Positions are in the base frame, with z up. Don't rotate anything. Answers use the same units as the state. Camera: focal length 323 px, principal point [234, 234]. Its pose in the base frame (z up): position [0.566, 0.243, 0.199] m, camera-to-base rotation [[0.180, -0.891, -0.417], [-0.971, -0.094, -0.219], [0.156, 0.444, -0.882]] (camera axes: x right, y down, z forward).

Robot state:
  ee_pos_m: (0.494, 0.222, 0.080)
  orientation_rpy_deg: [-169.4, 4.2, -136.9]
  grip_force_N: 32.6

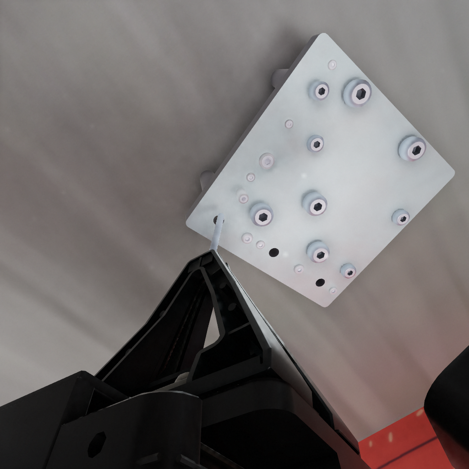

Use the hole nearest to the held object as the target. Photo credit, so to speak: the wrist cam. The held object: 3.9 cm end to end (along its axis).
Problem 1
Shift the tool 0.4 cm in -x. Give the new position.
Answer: (0.490, 0.222, 0.080)

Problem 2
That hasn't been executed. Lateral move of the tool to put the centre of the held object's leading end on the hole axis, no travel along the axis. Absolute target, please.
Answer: (0.488, 0.221, 0.080)

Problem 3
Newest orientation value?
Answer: [-169.4, 4.2, -136.9]
